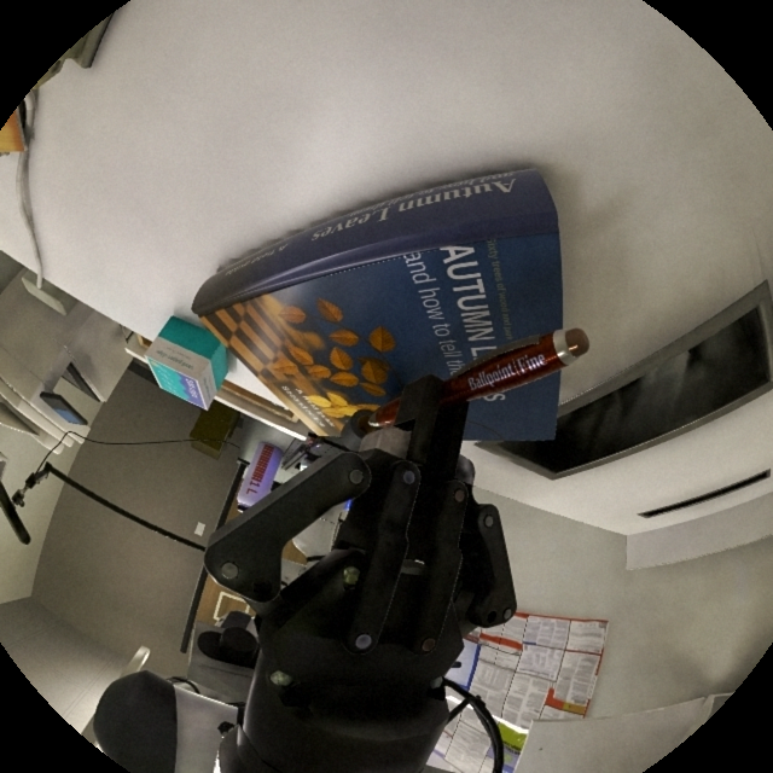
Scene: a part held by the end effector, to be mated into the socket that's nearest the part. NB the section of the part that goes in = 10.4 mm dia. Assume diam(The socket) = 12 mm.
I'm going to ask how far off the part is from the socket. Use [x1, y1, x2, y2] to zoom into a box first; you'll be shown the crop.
[300, 330, 430, 460]
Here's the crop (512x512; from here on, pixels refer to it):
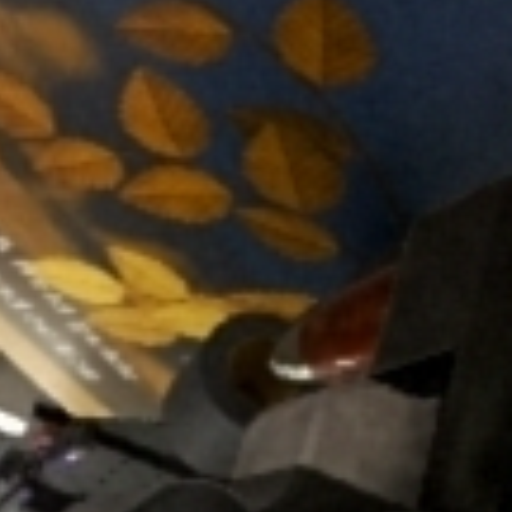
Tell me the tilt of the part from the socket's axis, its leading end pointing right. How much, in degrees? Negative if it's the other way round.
-7
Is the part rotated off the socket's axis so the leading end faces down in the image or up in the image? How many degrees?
Up, 10°
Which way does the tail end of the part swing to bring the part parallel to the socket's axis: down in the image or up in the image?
Up
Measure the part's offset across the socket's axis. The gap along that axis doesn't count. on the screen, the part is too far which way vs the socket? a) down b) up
a
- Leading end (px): [281, 362]
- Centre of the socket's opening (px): [265, 371]
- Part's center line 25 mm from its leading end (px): [361, 332]
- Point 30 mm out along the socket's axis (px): [334, 298]
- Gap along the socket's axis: 10 mm
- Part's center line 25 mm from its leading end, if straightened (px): [342, 298]
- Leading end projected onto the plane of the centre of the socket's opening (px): [259, 385]
